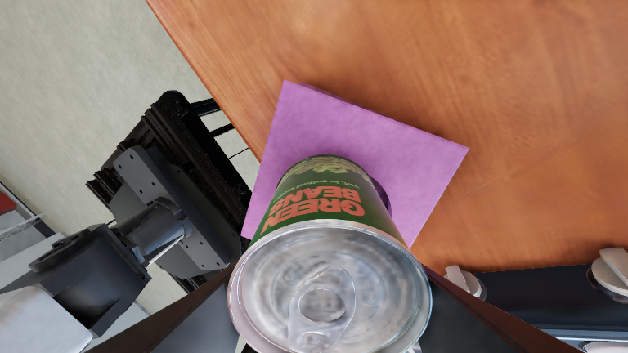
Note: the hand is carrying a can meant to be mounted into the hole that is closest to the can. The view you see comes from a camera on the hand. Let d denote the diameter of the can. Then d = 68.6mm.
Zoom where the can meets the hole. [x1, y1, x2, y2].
[190, 73, 470, 353]
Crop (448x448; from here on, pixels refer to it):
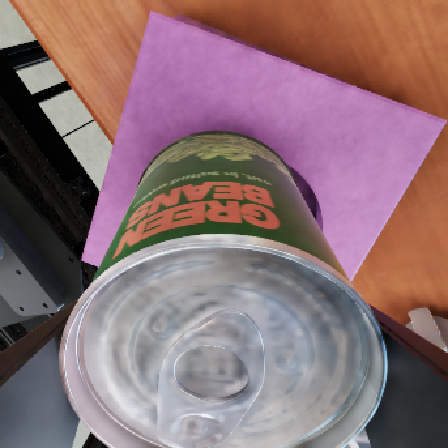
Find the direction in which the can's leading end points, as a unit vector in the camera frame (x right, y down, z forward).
[0.04, -0.35, 0.94]
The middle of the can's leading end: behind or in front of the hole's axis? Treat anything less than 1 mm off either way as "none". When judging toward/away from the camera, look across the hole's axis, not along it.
In front
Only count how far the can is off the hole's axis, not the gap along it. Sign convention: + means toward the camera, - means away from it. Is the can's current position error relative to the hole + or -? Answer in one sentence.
The error is +.
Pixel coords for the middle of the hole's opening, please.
(239, 227)
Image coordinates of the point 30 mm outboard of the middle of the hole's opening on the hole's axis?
(235, 265)
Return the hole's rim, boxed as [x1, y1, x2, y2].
[161, 150, 322, 296]
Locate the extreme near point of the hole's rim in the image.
(253, 151)
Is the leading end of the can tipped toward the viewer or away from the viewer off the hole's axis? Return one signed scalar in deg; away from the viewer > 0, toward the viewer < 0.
-3
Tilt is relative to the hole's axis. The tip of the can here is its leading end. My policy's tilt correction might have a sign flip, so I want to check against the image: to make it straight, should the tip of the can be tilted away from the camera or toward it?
The tip should be tilted away from the camera.
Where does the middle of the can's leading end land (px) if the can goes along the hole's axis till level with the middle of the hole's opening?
(218, 203)
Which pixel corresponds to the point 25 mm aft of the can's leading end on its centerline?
(217, 241)
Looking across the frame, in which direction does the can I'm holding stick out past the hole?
To the left.
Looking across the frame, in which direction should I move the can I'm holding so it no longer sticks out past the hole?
To the right.
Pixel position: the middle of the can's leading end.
(216, 208)
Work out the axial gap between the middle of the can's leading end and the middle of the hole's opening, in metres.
0.006 m
